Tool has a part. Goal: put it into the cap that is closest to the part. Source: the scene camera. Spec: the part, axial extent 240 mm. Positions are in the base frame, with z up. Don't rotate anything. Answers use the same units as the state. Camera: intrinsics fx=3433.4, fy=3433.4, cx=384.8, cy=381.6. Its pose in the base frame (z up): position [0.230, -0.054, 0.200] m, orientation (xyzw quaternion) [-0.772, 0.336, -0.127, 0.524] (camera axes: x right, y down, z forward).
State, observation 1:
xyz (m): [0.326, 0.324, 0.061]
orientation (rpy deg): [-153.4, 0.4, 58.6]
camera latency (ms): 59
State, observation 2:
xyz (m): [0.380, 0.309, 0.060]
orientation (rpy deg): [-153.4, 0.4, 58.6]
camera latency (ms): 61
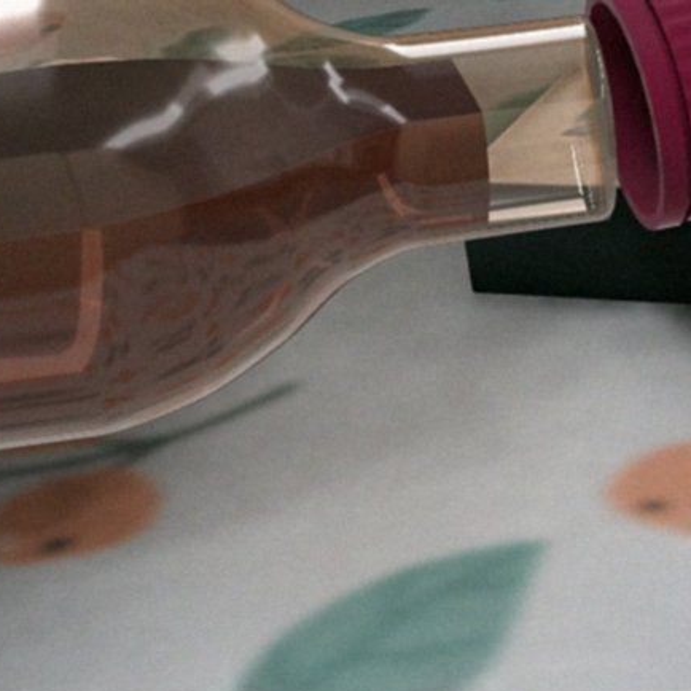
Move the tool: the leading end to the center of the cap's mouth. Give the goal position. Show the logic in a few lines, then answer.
Now at [0.380, 0.309, 0.060]
Move by [0.004, -0.002, 0.000]
x: 0.380 + 0.004 = 0.384
y: 0.309 - 0.002 = 0.307
z: 0.060 + 0.000 = 0.060
So: [0.384, 0.307, 0.060]
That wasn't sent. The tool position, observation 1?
[0.326, 0.324, 0.061]
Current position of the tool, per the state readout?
[0.380, 0.309, 0.060]
